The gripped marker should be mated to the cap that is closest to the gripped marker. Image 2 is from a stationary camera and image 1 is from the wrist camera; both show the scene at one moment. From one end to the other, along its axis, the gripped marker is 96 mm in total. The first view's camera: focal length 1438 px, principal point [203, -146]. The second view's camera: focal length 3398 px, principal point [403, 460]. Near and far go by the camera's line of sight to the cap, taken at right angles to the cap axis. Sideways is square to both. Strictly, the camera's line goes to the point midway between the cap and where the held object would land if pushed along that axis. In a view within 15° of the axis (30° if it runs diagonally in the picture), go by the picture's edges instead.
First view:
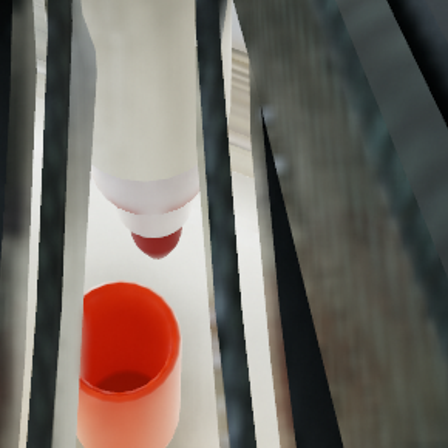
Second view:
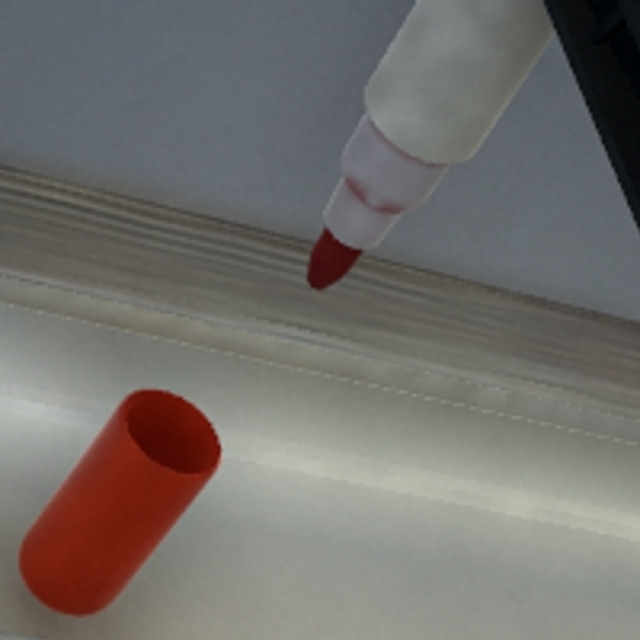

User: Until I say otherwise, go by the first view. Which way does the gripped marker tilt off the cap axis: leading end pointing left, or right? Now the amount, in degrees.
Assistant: 0°

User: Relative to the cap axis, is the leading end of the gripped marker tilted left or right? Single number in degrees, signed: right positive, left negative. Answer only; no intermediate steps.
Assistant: 0

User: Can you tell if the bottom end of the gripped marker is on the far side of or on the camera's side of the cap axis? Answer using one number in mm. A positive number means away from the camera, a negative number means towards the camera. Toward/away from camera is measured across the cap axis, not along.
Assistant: 0

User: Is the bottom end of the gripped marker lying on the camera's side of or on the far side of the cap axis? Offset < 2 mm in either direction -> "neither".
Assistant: neither

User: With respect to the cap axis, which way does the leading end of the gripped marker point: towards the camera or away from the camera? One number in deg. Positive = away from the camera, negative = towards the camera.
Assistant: -5

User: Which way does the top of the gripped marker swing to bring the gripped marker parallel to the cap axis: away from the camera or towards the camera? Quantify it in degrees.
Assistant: Towards, 5°

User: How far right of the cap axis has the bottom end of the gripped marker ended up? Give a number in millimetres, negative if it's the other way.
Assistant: 4

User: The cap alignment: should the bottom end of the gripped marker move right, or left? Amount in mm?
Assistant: Left, 4 mm
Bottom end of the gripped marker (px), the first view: [158, 250]
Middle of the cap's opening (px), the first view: [119, 338]
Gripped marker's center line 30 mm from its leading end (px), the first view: [140, 21]
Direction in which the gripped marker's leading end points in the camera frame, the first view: [0.01, 0.66, 0.75]
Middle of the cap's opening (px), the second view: [171, 432]
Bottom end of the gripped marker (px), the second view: [314, 286]
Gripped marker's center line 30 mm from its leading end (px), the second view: [473, 36]
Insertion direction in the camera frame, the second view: [-0.51, 0.59, 0.62]
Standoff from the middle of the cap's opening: 21 mm
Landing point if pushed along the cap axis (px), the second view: [202, 427]
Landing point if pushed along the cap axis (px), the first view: [162, 339]

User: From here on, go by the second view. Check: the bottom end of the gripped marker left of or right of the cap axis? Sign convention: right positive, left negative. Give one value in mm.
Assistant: 2

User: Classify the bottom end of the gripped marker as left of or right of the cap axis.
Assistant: Right
